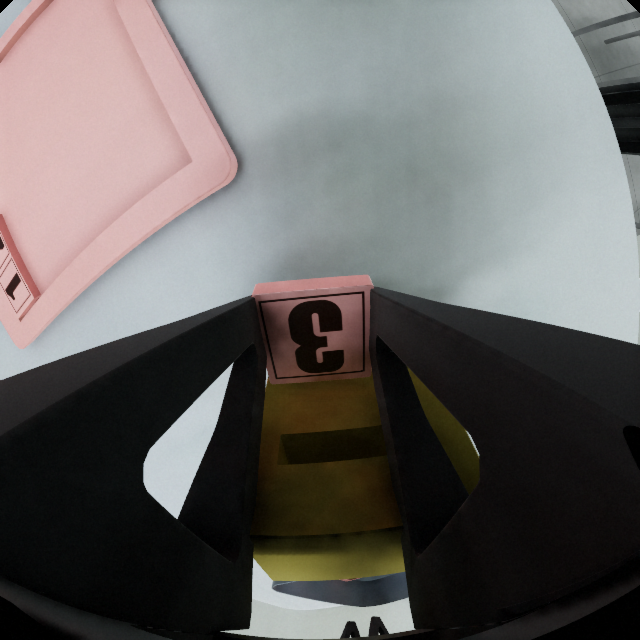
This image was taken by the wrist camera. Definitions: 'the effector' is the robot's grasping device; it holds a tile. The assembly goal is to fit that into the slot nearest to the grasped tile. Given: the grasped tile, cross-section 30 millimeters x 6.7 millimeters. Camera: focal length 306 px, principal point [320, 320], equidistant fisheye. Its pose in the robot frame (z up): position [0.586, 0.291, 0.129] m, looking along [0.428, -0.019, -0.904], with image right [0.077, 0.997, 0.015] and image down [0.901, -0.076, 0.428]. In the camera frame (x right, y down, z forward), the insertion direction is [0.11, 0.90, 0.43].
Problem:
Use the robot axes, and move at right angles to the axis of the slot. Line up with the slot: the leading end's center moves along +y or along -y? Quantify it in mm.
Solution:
5 mm +y
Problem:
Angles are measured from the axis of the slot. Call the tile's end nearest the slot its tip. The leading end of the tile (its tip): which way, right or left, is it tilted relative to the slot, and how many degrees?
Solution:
Left, 1.8°
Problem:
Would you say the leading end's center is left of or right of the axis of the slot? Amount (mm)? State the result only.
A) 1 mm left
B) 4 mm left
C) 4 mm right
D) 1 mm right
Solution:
B
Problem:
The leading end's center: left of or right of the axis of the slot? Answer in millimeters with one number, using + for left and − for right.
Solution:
4
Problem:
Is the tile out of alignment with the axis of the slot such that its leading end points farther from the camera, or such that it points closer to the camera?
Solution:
Farther
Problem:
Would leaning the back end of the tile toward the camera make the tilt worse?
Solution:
Yes
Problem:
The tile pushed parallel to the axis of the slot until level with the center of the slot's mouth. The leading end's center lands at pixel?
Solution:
[323, 394]
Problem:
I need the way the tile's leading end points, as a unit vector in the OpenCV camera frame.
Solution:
[0.07, 0.84, 0.54]
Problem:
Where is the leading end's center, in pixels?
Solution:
[320, 373]
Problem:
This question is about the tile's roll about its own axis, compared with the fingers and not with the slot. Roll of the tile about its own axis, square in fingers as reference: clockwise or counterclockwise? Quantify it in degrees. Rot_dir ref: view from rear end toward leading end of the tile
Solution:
0.9° counterclockwise
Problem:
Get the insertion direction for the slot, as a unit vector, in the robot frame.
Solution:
[1.00, 0.03, 0.00]
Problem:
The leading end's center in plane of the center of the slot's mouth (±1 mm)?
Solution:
No
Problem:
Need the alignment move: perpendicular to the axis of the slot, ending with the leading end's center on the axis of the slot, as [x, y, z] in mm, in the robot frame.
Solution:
[-0.2, 4.9, 21.9]
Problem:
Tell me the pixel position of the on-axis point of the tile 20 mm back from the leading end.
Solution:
[315, 318]
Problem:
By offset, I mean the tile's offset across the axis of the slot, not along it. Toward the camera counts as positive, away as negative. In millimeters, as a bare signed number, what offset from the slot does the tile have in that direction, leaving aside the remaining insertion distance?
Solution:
-22
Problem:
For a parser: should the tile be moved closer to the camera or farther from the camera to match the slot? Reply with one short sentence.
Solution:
It should be moved closer to the camera.
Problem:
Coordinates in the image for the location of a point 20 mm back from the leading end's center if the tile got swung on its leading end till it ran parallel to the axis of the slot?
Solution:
[312, 313]
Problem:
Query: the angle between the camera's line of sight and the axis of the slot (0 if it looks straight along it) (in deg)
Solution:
41.1
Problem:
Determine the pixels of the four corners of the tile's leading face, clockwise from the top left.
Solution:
[272, 369], [367, 362], [371, 377], [270, 384]
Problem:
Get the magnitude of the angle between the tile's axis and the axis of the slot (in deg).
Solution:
7.8
